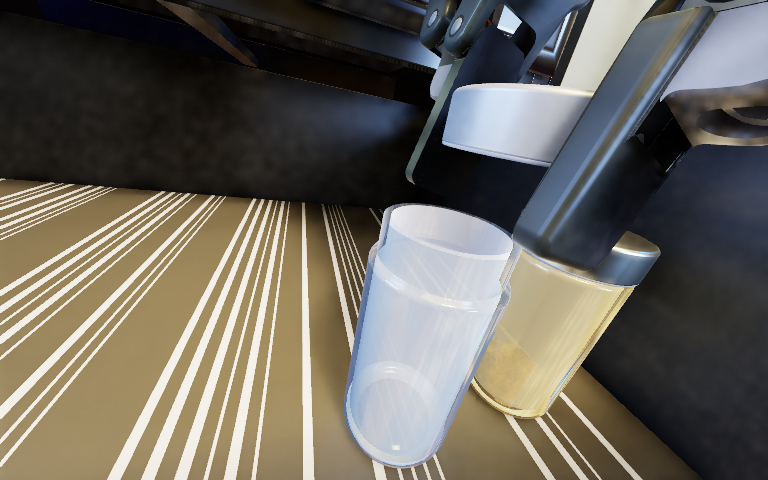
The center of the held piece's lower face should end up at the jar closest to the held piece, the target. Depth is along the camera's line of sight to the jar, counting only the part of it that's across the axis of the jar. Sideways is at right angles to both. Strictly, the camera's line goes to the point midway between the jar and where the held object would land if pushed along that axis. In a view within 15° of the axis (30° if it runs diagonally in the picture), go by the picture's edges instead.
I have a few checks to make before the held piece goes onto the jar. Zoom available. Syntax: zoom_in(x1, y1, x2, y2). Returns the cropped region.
zoom_in(340, 30, 760, 450)
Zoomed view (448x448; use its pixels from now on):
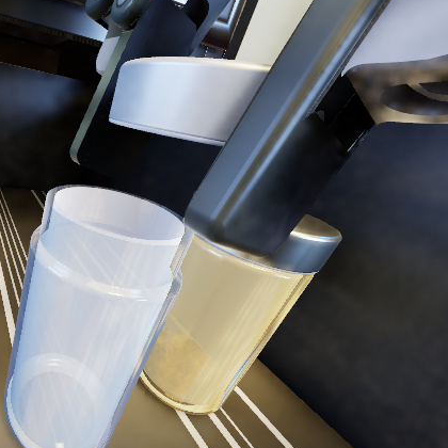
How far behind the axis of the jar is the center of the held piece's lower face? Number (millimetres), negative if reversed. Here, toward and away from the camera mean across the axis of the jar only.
7.2
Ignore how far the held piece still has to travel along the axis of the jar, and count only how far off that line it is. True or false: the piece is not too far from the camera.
False
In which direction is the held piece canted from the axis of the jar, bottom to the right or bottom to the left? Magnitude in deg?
right, 1.2°
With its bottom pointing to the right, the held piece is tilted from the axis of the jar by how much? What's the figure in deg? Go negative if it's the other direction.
1.2
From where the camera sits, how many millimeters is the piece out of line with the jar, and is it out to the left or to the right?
12.7 mm, to the right
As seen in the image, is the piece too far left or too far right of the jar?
Too far right
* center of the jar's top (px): (106, 245)
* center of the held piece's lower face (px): (197, 136)
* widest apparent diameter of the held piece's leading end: 206 px
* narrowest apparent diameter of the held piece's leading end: 9 px
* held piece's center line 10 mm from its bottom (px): (213, 92)
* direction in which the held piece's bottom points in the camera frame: [-0.15, 0.90, 0.42]
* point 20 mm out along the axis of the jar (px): (126, 177)
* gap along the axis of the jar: 32.8 mm
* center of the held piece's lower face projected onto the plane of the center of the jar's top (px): (153, 250)
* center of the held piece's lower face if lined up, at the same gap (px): (142, 126)
